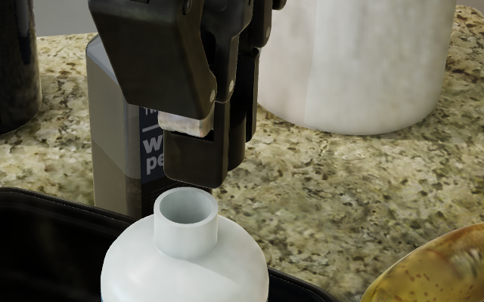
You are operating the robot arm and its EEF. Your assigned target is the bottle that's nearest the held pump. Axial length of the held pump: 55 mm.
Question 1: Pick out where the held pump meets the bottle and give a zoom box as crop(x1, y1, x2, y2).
crop(120, 40, 370, 290)
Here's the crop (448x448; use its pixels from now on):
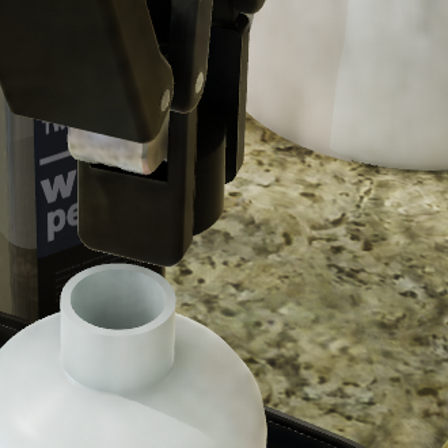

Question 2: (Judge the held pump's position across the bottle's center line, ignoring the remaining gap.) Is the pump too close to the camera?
No.

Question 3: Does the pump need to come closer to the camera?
Yes.

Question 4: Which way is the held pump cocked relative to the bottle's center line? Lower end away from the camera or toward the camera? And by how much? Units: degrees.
toward, 1 deg

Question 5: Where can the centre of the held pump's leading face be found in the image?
[157, 204]

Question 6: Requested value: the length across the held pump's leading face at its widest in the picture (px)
134 px

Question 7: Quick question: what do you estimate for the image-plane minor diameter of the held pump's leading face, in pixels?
77 px

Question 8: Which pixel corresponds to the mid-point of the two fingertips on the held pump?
[160, 208]

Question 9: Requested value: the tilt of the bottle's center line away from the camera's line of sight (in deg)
51 deg

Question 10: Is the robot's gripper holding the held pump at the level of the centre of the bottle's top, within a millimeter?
no

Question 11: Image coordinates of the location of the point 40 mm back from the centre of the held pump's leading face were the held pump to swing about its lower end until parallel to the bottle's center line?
[160, 37]

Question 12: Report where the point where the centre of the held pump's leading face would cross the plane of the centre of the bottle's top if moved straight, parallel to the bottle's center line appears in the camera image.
[155, 277]

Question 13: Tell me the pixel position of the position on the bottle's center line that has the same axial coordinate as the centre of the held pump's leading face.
[118, 225]
